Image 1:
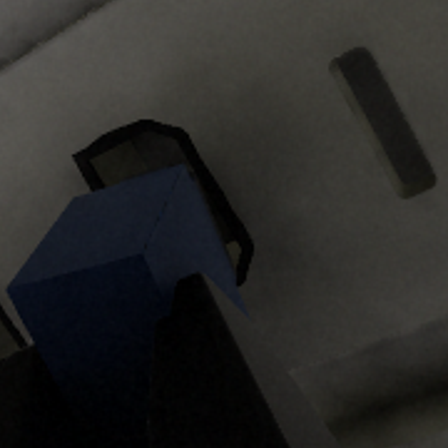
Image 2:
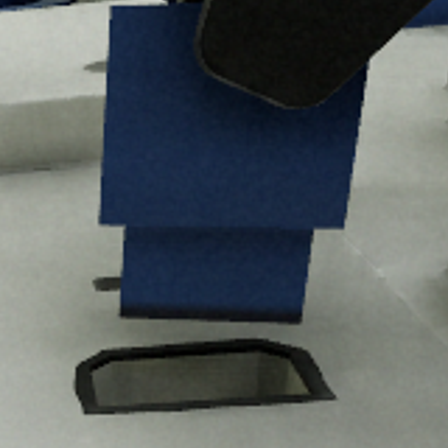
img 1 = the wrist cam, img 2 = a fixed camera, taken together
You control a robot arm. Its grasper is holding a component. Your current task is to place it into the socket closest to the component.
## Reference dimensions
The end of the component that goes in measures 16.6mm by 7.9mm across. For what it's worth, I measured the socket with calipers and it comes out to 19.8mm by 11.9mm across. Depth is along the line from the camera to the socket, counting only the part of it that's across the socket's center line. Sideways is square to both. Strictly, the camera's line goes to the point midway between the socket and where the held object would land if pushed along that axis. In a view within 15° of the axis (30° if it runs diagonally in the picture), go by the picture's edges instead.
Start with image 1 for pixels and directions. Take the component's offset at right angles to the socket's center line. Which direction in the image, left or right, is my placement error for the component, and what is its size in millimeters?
Right, 3 mm
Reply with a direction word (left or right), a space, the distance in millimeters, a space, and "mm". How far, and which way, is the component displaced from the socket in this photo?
right 3 mm
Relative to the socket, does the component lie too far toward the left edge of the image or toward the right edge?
It lies too far toward the right edge.
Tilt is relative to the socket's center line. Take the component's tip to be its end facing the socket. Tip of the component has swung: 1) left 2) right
1
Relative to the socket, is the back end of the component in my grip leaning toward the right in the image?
Yes
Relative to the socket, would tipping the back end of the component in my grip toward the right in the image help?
No
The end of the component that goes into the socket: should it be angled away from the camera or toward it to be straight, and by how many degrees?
Toward the camera, 6°
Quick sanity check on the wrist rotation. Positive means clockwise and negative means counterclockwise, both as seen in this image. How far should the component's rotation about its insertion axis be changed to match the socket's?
-10°
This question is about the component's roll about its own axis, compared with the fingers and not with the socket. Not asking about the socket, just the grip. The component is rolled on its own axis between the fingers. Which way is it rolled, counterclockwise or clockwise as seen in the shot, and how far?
Clockwise, 9°
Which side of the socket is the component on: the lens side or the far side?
the lens side
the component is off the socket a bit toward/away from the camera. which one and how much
toward, 2 mm
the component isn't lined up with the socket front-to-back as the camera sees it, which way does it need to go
back, away from the camera
